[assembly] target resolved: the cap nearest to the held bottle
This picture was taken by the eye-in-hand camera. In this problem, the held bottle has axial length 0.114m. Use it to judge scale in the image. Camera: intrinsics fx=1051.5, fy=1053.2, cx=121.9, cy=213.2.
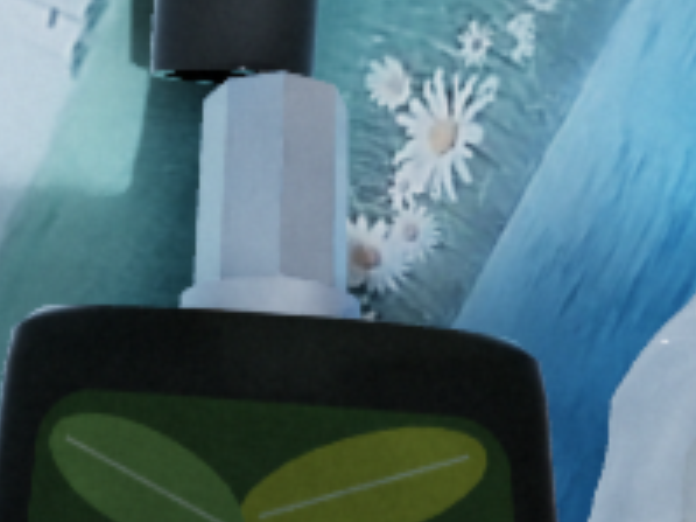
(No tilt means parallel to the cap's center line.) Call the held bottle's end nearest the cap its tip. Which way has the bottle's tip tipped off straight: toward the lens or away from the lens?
Away from the lens, by 22°.
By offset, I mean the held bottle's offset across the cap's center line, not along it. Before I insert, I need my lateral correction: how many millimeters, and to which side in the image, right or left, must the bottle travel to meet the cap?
6 mm, left
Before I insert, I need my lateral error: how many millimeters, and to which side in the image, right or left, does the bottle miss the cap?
6 mm, right
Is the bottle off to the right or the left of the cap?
It's off to the right.
